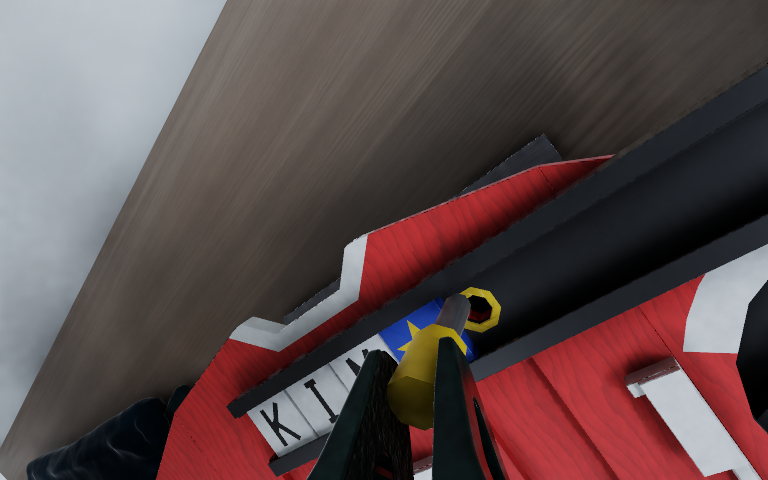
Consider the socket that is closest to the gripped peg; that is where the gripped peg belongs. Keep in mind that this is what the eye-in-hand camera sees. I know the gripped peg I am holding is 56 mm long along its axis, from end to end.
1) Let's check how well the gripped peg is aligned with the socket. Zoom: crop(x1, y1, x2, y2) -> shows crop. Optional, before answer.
crop(410, 250, 520, 360)
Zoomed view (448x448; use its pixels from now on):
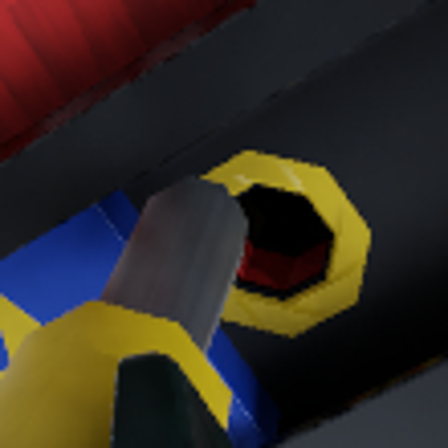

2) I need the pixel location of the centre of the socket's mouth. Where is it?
[269, 244]

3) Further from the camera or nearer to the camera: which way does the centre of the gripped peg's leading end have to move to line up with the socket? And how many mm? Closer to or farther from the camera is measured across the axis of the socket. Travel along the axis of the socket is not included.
further, 5.3 mm

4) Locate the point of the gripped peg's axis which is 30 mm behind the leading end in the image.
[122, 397]

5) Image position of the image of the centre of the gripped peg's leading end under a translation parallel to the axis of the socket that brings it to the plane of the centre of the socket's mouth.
[222, 169]

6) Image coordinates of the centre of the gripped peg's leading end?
[202, 212]

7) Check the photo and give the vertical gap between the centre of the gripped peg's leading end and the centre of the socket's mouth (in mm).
11.2 mm

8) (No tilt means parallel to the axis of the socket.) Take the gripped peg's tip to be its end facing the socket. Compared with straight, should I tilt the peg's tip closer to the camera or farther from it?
Farther from the camera.

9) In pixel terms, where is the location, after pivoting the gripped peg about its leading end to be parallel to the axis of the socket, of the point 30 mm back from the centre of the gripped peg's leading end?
[131, 361]
